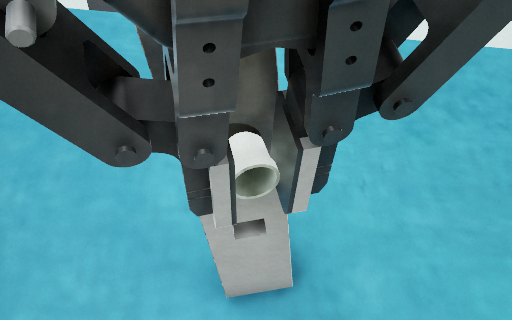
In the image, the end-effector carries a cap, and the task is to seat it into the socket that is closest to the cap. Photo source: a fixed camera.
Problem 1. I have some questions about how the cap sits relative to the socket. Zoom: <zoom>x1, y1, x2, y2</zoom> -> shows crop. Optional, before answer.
<zoom>160, 90, 300, 230</zoom>
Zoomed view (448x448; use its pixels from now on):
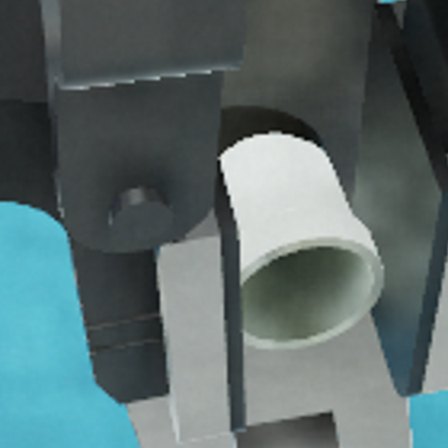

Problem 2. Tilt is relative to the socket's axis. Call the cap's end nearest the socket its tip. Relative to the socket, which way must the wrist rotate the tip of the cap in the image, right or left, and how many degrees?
Right, 7 degrees

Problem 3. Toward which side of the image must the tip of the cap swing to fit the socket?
Right

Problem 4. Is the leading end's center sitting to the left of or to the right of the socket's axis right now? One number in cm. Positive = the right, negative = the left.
0.30

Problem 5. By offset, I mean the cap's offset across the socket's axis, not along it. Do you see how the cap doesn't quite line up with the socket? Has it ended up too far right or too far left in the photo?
It's ended up too far right.

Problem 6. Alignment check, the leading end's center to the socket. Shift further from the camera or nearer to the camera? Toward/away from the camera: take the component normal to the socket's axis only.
Further

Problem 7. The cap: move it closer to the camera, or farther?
Farther

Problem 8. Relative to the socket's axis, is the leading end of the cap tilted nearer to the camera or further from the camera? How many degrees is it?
4° further

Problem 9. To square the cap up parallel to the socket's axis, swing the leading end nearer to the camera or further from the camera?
Nearer

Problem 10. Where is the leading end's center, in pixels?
(262, 174)

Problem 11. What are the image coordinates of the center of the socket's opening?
(233, 170)

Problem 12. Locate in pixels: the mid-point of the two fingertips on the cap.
(301, 300)

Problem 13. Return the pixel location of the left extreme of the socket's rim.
(136, 185)

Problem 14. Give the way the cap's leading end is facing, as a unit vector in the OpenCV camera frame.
[-0.26, -0.73, 0.63]

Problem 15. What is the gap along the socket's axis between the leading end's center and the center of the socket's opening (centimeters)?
0.40

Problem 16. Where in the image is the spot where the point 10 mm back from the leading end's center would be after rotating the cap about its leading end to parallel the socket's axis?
(274, 250)

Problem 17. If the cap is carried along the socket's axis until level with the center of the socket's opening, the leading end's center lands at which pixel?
(257, 145)
